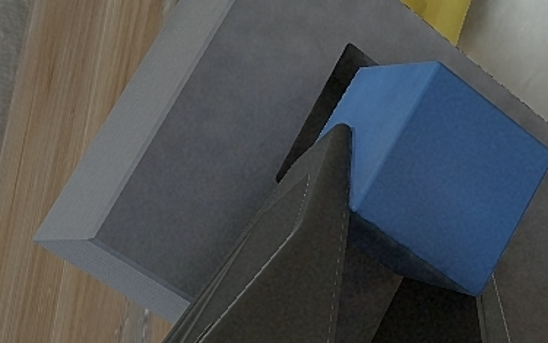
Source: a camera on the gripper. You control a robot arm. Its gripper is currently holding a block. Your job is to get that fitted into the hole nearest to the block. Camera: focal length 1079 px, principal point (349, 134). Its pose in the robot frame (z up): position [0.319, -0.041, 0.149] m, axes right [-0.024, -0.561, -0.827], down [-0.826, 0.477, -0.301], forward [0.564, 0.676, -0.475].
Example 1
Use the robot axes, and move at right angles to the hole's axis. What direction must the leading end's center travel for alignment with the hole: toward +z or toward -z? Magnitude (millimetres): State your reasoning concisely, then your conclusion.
Move toward the bottom of the picture ≈ -3.1 mm, along [-0.84, 0.39, -0.38]
Move away from the viewer ≈ 0.9 mm, along [0.35, -0.16, -0.92]
z: -3.1 × -0.38 + 0.9 × -0.92 = 0.4 mm
Answer: +z, 0.4 mm
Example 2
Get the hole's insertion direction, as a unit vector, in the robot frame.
[0.42, 0.91, 0.00]
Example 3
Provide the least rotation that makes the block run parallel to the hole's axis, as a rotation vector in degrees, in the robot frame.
[3, -1, 7]
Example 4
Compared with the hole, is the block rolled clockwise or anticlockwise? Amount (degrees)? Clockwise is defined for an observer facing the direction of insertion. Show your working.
Across its leading end, its midline runs from (340, 237) to (415, 108)
Matched to the hole, that would run from (340, 237) to (415, 108)
So it's rolled about 0°
Answer: 0°
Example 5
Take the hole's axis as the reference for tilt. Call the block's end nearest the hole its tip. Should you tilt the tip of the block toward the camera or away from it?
toward
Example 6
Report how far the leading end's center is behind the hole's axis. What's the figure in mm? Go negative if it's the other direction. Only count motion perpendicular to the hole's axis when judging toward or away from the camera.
-0.9
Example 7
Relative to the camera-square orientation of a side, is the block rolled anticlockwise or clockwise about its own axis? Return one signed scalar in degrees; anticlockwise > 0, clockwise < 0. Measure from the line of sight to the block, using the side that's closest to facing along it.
-27
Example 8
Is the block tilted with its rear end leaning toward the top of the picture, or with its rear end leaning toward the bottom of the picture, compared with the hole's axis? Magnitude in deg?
down, 6°
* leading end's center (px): (378, 172)
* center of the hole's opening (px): (373, 154)
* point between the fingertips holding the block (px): (391, 195)
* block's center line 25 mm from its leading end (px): (457, 180)
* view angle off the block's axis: 28°
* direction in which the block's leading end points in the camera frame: [-0.44, -0.02, 0.90]
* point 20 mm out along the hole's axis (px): (443, 145)
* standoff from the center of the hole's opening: 2.2 mm
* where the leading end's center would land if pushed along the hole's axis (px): (371, 172)
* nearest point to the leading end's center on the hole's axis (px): (380, 153)
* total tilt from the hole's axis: 8°
